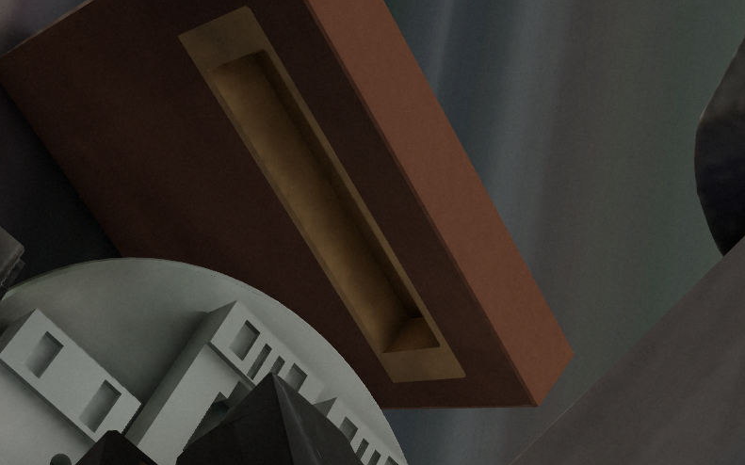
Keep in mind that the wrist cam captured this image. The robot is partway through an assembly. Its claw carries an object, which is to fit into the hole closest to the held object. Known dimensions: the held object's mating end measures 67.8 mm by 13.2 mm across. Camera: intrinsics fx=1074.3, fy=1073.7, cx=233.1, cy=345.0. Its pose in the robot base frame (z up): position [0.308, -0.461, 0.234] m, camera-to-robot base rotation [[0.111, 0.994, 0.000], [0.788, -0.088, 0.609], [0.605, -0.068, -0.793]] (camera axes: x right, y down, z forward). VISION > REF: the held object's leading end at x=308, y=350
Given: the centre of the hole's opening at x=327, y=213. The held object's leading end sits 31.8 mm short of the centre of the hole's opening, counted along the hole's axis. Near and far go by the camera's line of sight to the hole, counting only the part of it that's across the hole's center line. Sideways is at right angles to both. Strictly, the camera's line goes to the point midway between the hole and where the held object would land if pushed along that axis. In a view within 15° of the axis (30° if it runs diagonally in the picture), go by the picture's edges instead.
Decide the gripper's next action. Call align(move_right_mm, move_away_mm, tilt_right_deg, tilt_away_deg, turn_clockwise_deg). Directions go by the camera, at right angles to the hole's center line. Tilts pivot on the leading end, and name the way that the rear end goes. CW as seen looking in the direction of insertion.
align(-15.1, 7.1, -9, 2, 8)

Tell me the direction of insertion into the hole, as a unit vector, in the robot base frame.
[-0.56, 0.83, 0.00]

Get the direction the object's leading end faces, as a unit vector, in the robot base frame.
[-0.66, 0.75, -0.09]

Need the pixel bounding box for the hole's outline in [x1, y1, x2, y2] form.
[206, 45, 442, 353]

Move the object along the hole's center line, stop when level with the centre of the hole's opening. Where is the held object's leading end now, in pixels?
x=399, y=247
